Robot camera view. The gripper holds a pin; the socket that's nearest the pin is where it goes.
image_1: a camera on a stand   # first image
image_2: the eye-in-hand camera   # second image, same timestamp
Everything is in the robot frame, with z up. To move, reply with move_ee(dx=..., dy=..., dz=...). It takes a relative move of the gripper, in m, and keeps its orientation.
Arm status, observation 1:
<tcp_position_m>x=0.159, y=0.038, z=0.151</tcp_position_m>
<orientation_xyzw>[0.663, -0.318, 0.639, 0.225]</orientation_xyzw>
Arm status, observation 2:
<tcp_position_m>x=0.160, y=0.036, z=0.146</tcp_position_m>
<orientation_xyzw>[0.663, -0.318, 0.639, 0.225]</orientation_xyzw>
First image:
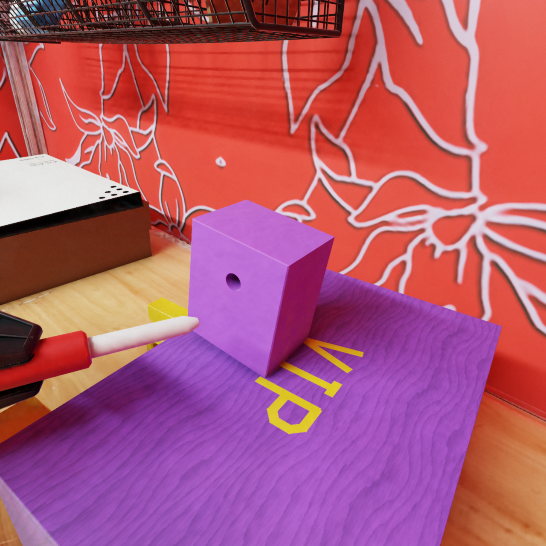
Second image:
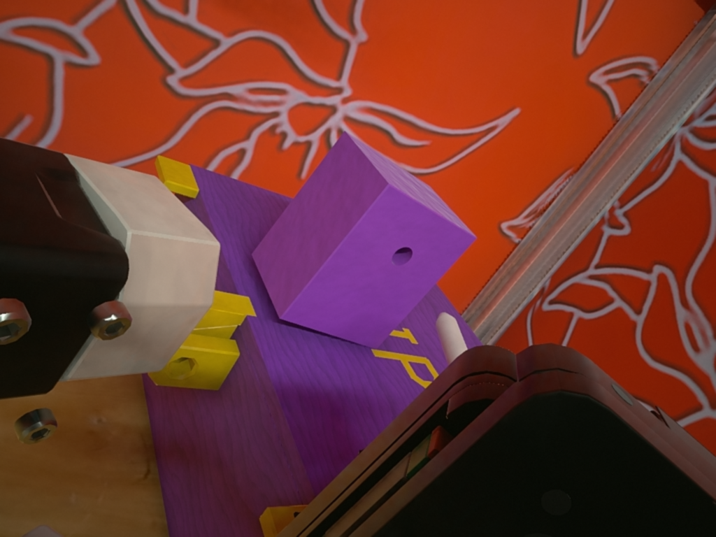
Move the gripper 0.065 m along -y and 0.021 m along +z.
move_ee(dx=0.000, dy=-0.065, dz=0.021)

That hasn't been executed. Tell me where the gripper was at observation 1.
x=0.159, y=0.038, z=0.151
